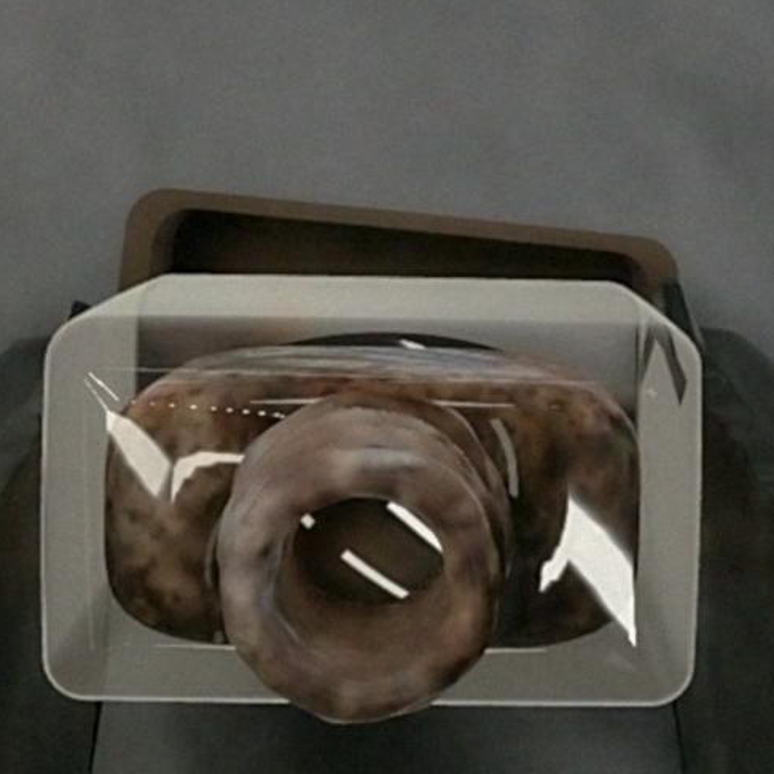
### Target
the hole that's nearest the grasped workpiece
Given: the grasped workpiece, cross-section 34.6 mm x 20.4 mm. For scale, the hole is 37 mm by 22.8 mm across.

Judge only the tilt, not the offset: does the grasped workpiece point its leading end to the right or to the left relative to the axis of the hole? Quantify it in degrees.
0.0°
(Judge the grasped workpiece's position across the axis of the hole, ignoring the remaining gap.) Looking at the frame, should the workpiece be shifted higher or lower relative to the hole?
Higher
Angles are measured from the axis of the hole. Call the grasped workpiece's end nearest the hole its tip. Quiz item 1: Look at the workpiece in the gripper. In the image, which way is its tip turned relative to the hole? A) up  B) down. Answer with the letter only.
A
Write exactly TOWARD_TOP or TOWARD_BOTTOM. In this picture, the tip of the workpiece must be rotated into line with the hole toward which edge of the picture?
TOWARD_BOTTOM
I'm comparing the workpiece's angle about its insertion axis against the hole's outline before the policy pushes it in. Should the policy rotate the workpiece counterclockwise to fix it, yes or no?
No.
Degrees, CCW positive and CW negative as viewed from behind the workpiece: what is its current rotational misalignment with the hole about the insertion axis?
4.8°
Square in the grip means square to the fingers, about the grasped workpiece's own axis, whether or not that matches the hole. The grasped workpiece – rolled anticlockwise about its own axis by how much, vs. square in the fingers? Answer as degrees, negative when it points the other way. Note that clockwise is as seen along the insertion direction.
-2.4
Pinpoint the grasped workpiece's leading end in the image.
[388, 421]
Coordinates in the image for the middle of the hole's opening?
[389, 383]
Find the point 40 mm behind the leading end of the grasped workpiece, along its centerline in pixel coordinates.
[364, 558]
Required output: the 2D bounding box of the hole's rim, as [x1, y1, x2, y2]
[124, 204, 654, 560]
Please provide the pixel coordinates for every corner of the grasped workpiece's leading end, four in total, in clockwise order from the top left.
[141, 272], [638, 280], [632, 567], [138, 561]
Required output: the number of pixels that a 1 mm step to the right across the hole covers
13.5
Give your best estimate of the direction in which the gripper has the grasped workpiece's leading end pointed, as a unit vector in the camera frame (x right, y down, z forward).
[-0.02, -0.05, 1.00]
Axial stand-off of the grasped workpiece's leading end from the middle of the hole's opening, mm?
Can't tell exactly when looking along the axis: roughly 3 to 17 mm. A look from the side would help.
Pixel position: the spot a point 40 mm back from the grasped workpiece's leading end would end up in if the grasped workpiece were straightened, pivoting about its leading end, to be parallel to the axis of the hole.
[365, 532]
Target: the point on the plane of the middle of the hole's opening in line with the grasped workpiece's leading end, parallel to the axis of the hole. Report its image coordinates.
[391, 406]
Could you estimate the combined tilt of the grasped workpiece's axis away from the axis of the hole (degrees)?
1.8°
